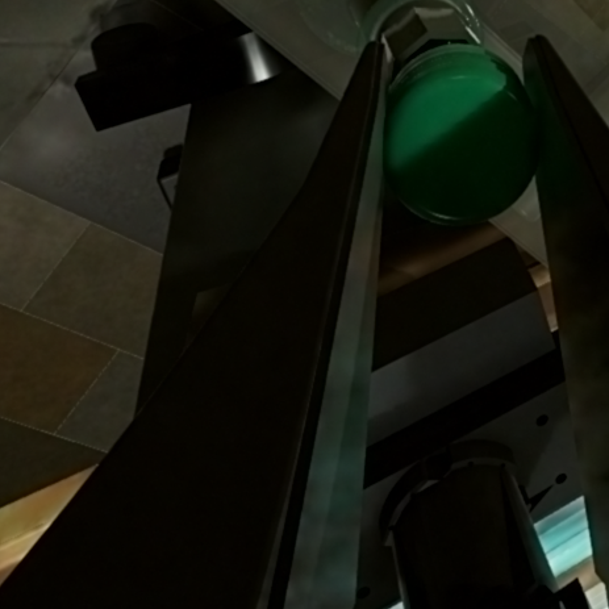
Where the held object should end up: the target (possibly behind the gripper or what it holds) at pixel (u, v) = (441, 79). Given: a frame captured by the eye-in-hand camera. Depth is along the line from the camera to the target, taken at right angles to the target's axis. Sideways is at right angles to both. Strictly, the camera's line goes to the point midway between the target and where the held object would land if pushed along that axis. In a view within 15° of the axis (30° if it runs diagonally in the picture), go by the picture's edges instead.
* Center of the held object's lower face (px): [457, 115]
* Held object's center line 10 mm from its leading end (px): [460, 135]
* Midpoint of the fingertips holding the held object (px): [451, 48]
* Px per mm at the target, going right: 5.5
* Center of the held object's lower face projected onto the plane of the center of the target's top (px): [446, 96]
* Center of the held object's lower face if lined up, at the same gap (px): [452, 98]
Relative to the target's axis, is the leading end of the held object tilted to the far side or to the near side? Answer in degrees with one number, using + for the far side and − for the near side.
15
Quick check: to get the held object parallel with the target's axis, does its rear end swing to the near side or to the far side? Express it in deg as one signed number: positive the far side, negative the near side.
15
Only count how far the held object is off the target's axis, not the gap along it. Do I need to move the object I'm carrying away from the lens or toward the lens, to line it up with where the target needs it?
I need to move it toward the lens.
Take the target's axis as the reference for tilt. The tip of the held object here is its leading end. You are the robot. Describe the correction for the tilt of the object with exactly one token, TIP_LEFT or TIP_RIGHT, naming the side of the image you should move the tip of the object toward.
TIP_LEFT
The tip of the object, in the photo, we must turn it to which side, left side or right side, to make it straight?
left
